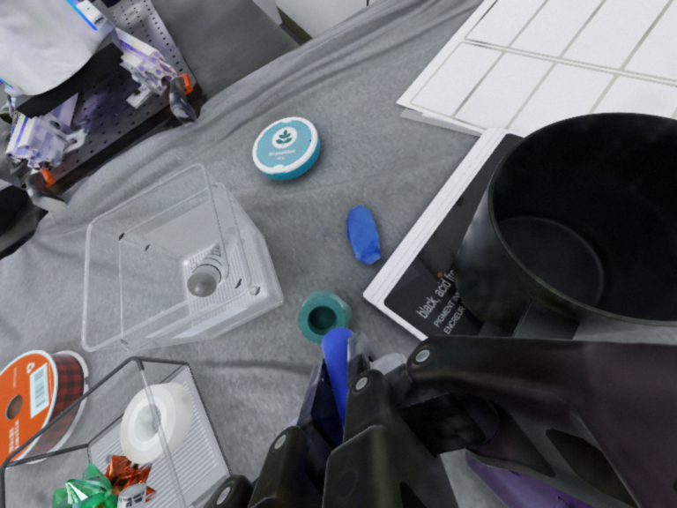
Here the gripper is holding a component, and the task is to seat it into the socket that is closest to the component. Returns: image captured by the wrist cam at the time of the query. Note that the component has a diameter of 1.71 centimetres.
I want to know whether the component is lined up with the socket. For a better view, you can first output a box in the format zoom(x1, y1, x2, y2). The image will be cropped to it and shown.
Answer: zoom(280, 280, 380, 380)
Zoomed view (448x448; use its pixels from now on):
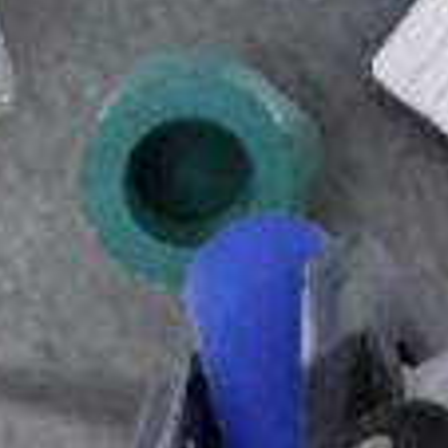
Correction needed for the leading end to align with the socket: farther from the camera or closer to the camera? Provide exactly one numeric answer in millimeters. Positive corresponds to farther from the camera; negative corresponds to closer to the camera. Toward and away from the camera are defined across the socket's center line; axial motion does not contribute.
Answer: -1.7
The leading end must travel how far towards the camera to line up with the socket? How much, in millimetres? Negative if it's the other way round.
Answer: 1.7
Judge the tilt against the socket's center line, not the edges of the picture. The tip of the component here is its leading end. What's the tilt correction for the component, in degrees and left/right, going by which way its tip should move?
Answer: 9° right
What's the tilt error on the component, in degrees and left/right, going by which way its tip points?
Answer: 9° left
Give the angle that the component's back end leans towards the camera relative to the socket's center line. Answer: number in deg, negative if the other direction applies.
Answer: -23
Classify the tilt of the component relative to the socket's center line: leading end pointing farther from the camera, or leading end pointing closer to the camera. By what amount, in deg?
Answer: 23° closer
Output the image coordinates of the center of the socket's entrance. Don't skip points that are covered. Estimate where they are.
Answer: (188, 182)
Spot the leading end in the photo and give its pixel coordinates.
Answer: (261, 276)
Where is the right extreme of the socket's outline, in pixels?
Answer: (254, 177)
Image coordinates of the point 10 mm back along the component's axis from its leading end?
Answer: (283, 344)
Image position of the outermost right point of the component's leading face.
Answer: (336, 262)
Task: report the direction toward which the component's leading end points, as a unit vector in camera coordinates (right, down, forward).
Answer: [-0.22, -0.38, 0.90]
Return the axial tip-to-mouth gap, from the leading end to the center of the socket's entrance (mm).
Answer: 34.3
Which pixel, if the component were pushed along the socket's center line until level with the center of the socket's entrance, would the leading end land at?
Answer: (247, 190)
